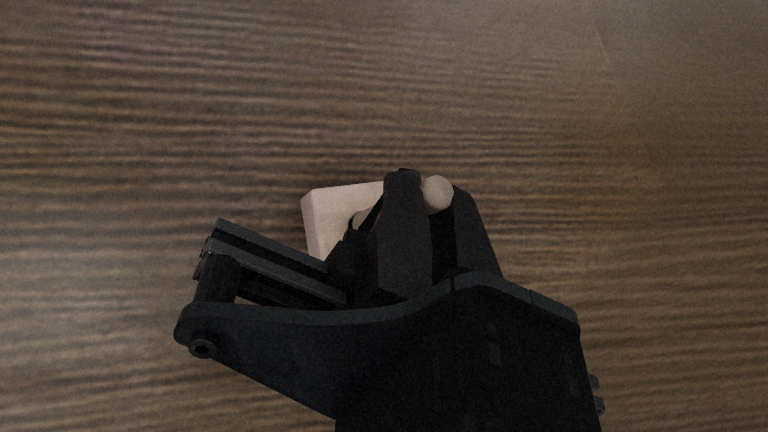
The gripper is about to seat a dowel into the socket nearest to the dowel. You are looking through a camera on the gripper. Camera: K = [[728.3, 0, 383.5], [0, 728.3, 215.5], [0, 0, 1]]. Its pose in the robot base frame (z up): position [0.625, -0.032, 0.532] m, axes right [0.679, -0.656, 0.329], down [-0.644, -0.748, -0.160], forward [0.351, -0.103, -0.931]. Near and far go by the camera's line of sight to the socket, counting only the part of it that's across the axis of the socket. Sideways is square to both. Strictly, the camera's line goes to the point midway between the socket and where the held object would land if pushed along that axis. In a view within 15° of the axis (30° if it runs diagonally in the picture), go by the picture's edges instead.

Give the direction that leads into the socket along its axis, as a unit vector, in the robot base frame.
[0.00, 0.00, -1.00]
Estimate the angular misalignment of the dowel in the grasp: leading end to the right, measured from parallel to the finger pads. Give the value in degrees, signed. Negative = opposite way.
1
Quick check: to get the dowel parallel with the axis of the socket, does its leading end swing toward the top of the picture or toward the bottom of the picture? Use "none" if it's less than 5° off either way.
none
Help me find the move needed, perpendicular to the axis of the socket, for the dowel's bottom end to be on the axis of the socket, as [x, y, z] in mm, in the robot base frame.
[0.3, -0.2, 0.0]
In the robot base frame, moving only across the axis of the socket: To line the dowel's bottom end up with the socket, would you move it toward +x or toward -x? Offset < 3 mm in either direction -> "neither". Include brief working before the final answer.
Move toward the bottom of the picture ≈ 0.1 mm, along [-0.28, -0.96, 0.00]
Move away from the viewer ≈ 0.3 mm, along [0.96, -0.28, 0.00]
x: 0.1 × -0.28 + 0.3 × 0.96 = 0.3 mm
=> neither
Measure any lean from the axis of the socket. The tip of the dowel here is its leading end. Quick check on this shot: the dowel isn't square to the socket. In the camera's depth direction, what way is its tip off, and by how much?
Toward the camera, 5°
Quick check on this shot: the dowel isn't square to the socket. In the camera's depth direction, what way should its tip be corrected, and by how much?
Away from the camera, 5°
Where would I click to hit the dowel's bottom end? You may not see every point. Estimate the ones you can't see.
[365, 225]
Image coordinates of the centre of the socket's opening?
[363, 226]
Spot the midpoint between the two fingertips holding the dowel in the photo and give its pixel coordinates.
[411, 211]
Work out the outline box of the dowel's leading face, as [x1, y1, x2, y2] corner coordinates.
[352, 211, 378, 239]
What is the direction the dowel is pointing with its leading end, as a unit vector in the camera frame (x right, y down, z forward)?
[-0.39, 0.19, 0.90]
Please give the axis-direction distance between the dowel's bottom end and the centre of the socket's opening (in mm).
3.2 mm
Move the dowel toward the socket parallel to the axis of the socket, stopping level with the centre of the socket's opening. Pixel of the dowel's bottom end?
[362, 226]
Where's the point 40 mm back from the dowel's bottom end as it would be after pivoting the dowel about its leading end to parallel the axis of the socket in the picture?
[412, 202]
